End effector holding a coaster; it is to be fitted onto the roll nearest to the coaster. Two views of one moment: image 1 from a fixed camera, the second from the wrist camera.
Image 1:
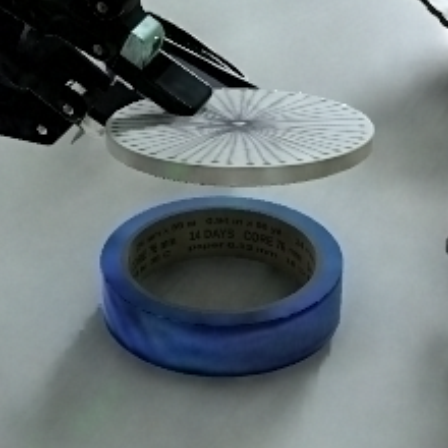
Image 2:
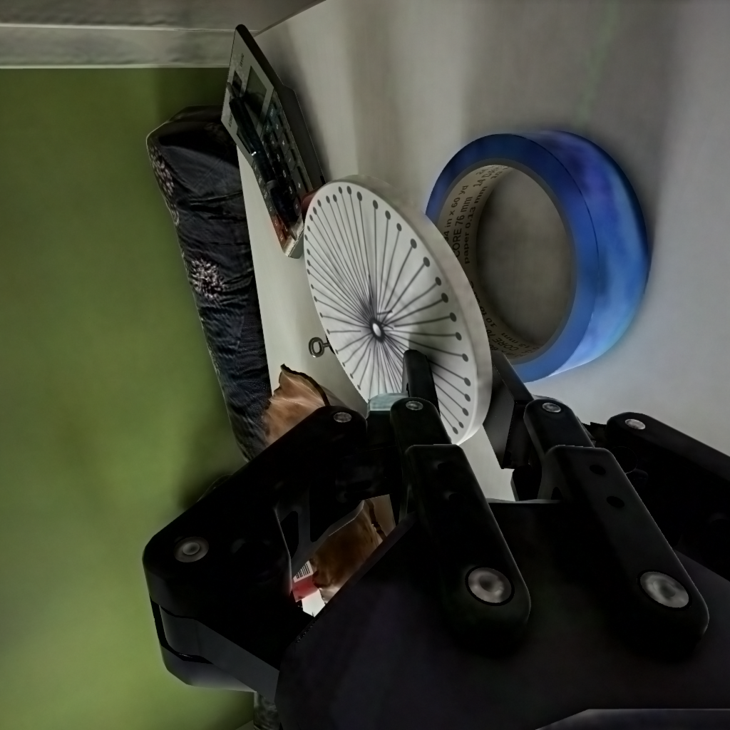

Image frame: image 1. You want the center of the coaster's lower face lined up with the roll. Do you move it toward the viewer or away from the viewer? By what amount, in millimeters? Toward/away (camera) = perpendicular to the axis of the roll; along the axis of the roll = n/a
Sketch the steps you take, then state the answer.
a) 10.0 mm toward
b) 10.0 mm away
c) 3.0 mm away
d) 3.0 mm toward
Image 1: leading end at (238, 143), roll at (221, 256)
Image 2: leading end at (392, 317), roll at (491, 267)
Let g be the gap along the axis, d the offset away from image 1's camera, and s the offset to the right in image 1
s ≈ 6.5 mm
In image 1 it looks 43.5 mm out along the axis: 0.84 g + 0.54 d = 43.5
In image 2 it looks 10.3 mm across the axis (down is positive): 1.0 d + 0.04 s = 10.3
Solving: g = 45.3 mm, d = 10.0 mm
=> a

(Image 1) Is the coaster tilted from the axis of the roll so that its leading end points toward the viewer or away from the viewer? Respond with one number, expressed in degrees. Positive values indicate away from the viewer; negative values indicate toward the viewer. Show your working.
If it were straight, the coaster would be seen about 62° from end-on
It's seen about 72° from end-on
Its rear end leans 72 - 62 = 10° away from the viewer, so its leading end points toward the viewer
=> -10
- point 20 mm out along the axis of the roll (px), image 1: (221, 213)
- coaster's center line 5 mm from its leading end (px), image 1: (238, 131)
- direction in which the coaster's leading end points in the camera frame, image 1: [0.01, 0.92, 0.40]
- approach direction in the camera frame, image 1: [0.02, 0.83, 0.56]
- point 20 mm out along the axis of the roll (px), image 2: (451, 275)
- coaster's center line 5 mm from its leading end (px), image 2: (381, 322)
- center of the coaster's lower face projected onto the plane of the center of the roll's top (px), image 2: (486, 294)
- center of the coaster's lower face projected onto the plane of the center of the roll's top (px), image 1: (237, 243)
